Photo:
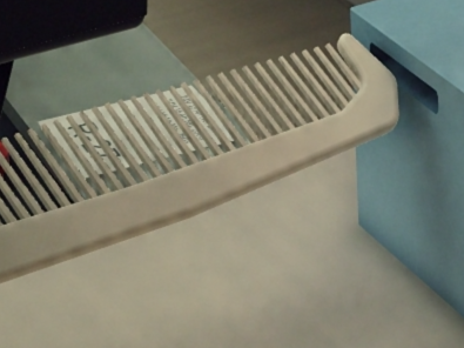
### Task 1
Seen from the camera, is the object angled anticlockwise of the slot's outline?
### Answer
No
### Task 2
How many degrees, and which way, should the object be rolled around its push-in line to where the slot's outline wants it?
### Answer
32° counterclockwise.
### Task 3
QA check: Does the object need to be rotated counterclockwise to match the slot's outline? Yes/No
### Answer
Yes
